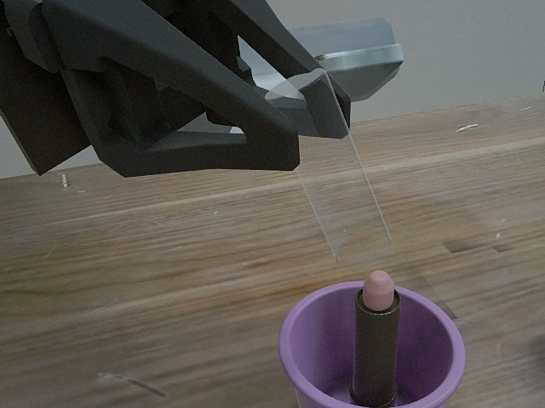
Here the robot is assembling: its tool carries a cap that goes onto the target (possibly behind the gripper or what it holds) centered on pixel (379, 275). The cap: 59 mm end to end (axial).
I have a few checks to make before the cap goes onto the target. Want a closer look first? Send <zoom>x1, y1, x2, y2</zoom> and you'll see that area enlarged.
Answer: <zoom>300, 160, 470, 330</zoom>
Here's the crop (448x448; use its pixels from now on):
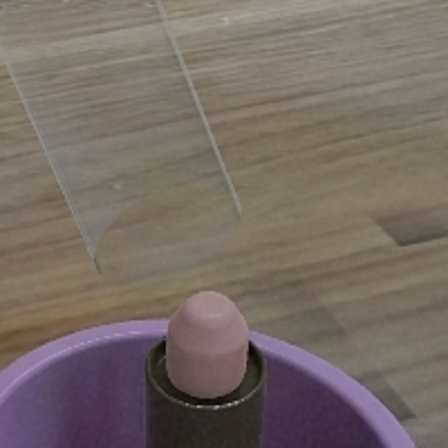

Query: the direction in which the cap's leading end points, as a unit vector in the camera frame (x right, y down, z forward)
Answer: [0.41, 0.82, 0.41]

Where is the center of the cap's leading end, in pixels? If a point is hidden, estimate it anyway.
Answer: [166, 232]

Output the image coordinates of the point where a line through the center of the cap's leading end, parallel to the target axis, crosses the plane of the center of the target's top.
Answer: [165, 274]

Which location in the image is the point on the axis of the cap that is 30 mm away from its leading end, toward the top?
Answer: [79, 31]

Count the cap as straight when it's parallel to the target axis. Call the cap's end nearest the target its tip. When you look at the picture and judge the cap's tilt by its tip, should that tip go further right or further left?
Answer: The tip should go further left.

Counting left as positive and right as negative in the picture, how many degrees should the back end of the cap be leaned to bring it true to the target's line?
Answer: -20.4°

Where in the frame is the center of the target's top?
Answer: [209, 304]

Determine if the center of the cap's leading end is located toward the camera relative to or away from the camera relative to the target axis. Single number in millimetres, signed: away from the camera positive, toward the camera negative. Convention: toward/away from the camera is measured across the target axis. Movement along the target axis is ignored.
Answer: 5.5

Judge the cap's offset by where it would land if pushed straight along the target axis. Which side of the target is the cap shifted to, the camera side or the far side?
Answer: The far side, 5.5 mm.

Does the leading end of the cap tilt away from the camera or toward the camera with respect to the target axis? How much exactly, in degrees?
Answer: 0.0°

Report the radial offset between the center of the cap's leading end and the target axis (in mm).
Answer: 7.8 mm
